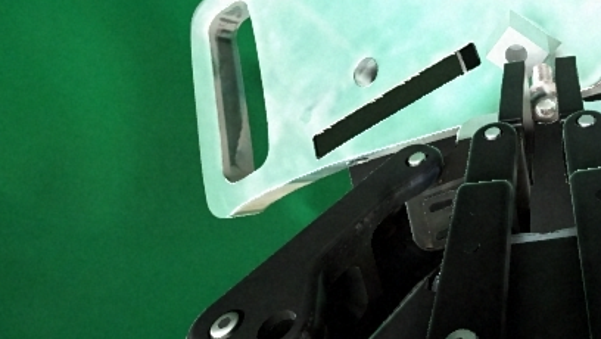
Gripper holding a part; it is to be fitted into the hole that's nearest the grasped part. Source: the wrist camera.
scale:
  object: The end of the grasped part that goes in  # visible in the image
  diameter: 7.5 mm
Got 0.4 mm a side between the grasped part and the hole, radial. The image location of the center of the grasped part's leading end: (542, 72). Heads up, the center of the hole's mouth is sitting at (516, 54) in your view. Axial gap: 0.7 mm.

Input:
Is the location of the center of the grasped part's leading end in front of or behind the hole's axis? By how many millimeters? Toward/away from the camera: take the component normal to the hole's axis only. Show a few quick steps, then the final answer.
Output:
Leading end at (542, 72), hole at (516, 54)
Gap along the axis ≈ 0.7 mm
Pushed straight in, it lands at (542, 72)
Its miss has a component of 18.8 px away from the viewer
Scale that way ≈ 2.56 px/mm
Offset = 18.8 / 2.56 = 7.3 mm
Answer: 7.3 mm behind
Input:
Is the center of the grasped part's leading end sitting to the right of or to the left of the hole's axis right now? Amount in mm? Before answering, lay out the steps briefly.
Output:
Leading end at (542, 72), hole at (516, 54)
Gap along the axis ≈ 0.7 mm
Pushed straight in, it lands at (542, 72)
Its miss has a component of 24.8 px to the right
Scale that way ≈ 2.71 px/mm
Offset = 24.8 / 2.71 = 9.2 mm
Answer: 9.2 mm right
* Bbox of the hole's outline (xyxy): [504, 44, 527, 65]
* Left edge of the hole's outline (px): (504, 55)
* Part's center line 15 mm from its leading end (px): (544, 94)
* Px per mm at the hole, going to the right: 2.7
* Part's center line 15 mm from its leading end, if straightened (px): (544, 92)
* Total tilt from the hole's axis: 3°
